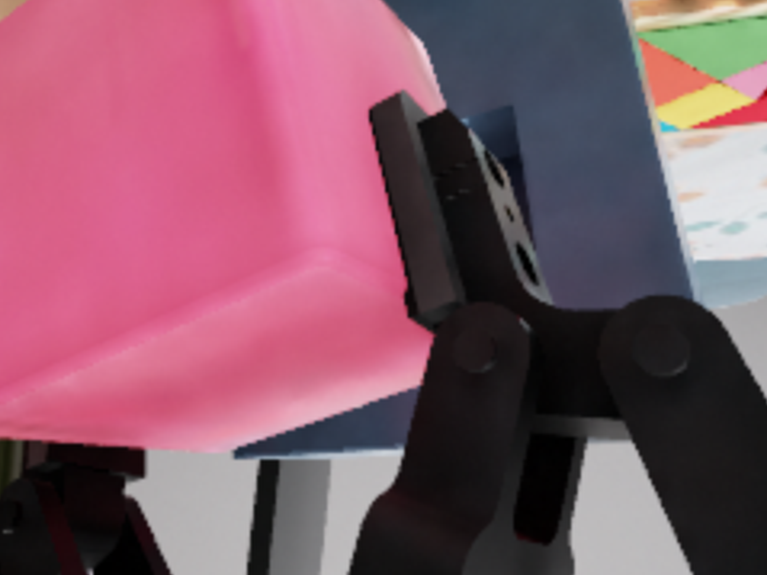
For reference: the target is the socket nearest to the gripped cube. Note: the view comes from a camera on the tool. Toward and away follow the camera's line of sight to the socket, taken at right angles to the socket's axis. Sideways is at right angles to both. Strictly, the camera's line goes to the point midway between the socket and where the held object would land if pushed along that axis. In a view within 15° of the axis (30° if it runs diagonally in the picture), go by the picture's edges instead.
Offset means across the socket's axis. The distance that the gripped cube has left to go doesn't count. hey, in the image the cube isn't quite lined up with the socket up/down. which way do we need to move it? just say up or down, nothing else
up
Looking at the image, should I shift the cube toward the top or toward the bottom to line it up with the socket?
Shift it toward the top of the image.
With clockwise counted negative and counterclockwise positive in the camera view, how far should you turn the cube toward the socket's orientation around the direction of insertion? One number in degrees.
-12°
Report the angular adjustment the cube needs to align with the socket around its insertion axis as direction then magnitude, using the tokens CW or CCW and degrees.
CW 12
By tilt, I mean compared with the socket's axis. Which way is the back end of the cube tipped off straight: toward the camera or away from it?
The back end is tipped away from the camera.
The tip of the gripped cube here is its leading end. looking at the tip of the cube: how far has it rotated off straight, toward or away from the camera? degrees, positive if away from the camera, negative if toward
-2°
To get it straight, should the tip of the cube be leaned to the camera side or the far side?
Lean it 2° to the far side.
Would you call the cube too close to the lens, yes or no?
Yes
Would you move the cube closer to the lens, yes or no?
No
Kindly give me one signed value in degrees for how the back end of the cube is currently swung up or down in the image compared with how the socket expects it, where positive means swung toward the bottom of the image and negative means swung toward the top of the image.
-2°
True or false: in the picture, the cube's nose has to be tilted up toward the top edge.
True
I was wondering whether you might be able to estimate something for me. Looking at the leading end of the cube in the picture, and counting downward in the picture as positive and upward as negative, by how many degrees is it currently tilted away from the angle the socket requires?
+2°
